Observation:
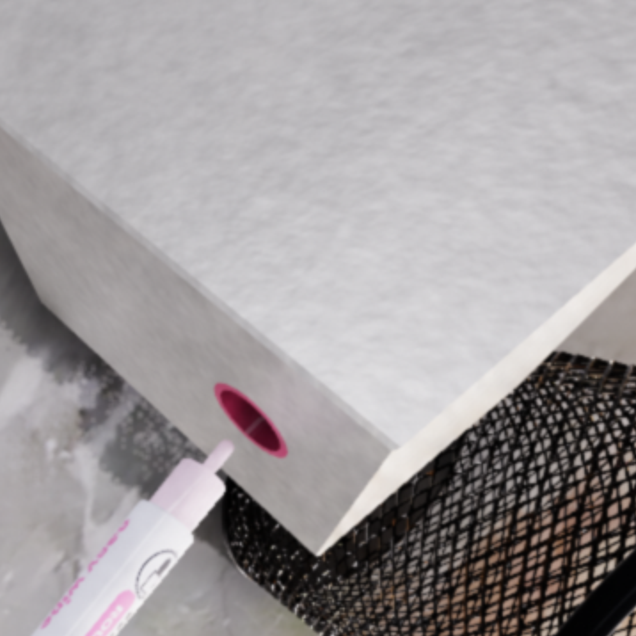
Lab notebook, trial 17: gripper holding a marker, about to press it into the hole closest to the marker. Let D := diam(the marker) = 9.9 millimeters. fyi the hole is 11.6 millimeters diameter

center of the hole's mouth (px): (249, 421)
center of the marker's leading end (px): (230, 441)
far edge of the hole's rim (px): (241, 429)
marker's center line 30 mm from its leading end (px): (100, 602)
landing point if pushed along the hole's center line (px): (248, 425)
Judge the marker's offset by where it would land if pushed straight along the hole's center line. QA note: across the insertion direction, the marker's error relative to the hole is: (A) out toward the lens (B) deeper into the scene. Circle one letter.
B
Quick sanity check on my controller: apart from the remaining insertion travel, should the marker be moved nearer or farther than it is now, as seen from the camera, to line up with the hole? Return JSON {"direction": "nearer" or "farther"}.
{"direction": "nearer"}
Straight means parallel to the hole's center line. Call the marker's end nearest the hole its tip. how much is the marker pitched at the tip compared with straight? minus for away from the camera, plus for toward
-6°
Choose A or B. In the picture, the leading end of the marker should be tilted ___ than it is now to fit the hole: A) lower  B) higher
A
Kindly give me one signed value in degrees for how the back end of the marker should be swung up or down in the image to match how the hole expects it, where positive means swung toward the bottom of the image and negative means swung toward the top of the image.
-8°
